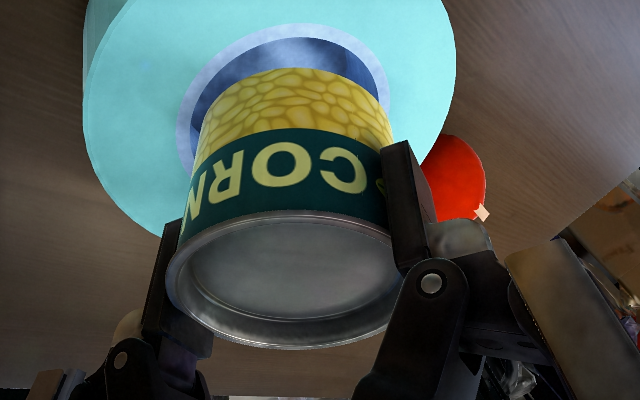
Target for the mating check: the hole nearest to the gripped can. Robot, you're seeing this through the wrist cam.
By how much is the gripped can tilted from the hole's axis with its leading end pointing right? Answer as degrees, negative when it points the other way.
18

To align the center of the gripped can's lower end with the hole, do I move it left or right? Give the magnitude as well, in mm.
0 mm

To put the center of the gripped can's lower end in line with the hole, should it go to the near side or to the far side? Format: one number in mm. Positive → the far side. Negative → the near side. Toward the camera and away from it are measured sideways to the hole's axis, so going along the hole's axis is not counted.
0
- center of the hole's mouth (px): [289, 130]
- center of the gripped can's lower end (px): [297, 148]
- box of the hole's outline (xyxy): [189, 37, 378, 202]
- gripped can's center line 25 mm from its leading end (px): [297, 204]
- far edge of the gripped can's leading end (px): [325, 206]
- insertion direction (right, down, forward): [-0.32, -0.67, 0.67]
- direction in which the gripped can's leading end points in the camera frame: [-0.03, -0.75, 0.66]
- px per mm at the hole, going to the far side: 2.3
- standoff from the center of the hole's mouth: 10 mm
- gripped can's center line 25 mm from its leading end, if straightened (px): [321, 197]
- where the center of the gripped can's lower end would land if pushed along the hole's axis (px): [289, 131]
